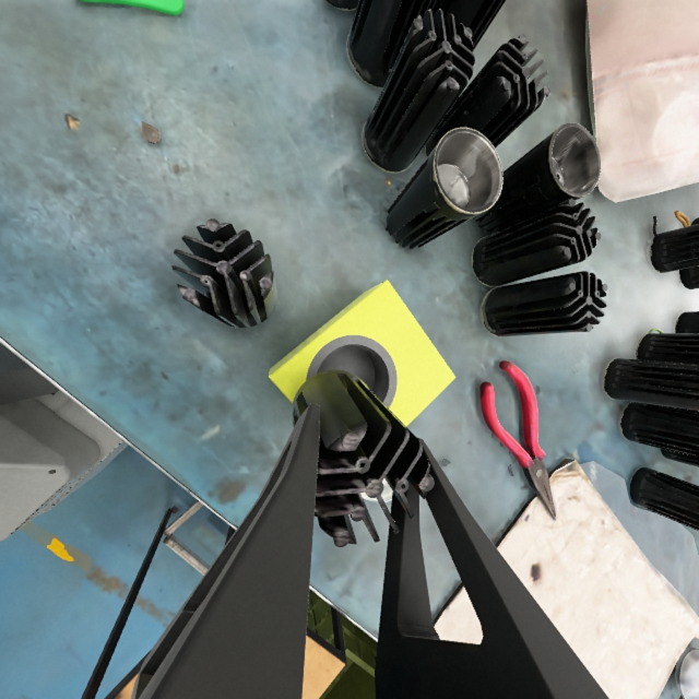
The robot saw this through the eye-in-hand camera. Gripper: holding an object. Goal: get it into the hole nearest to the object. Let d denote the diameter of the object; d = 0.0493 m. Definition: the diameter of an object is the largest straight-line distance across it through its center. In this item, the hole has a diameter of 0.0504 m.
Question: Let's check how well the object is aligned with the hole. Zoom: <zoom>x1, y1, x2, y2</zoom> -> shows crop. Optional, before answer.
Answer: <zoom>230, 260, 460, 490</zoom>
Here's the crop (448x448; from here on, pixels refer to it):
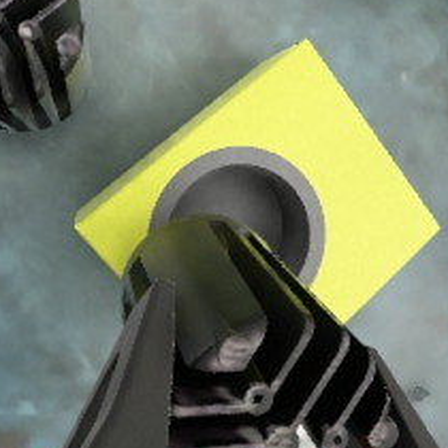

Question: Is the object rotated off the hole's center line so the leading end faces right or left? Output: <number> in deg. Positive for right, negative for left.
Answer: 2

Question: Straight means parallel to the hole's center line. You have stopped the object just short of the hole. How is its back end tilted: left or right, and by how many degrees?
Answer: Left, 2°

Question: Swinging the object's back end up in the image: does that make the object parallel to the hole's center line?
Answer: Yes

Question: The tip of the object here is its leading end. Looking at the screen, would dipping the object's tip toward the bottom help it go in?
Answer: Yes

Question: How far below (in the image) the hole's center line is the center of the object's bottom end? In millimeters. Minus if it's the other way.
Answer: 14

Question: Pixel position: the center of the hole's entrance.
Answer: [241, 238]

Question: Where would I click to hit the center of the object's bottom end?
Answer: [200, 290]

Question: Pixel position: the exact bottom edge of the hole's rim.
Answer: [241, 312]

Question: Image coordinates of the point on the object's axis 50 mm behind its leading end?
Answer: [243, 371]

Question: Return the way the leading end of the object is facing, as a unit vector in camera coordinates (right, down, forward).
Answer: [-0.24, -0.13, 0.96]

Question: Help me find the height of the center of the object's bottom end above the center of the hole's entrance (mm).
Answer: 9 mm

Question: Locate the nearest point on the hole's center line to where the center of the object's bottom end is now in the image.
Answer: [249, 242]

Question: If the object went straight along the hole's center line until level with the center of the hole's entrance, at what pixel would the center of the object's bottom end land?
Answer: [194, 283]
